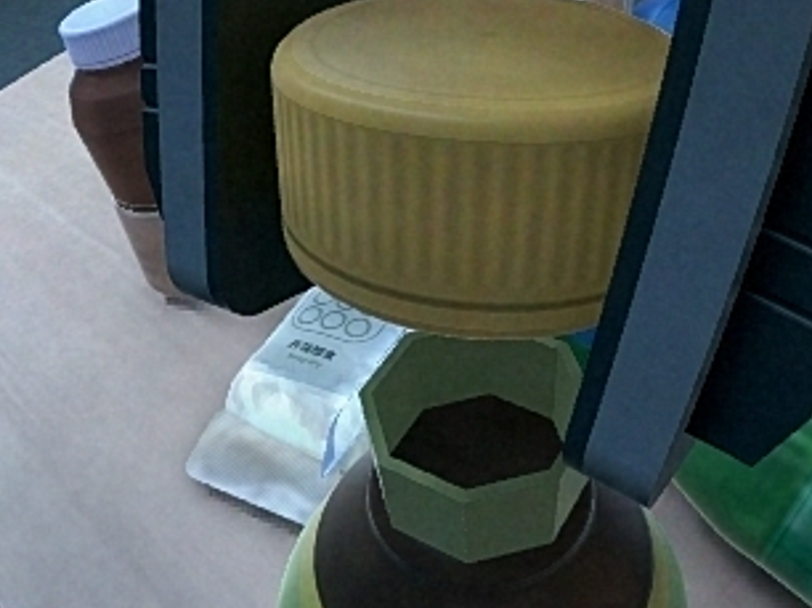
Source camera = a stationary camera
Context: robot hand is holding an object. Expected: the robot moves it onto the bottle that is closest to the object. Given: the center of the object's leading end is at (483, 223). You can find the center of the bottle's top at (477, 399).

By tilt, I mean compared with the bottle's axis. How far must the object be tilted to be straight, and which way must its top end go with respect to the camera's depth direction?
6 degrees, top end toward the camera
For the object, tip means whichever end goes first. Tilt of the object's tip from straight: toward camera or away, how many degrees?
Toward, 6°
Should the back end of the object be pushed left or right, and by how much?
Left, 4°
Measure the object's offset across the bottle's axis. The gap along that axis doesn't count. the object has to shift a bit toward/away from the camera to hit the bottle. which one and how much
away, 3.0 mm
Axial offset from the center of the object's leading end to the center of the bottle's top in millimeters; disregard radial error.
26.5 mm
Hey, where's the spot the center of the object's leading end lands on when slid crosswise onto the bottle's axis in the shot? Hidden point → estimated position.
(465, 202)
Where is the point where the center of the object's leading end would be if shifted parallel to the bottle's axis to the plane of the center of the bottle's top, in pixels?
(490, 420)
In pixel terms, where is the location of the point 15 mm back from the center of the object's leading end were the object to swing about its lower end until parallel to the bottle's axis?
(473, 60)
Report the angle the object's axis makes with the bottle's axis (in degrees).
8°
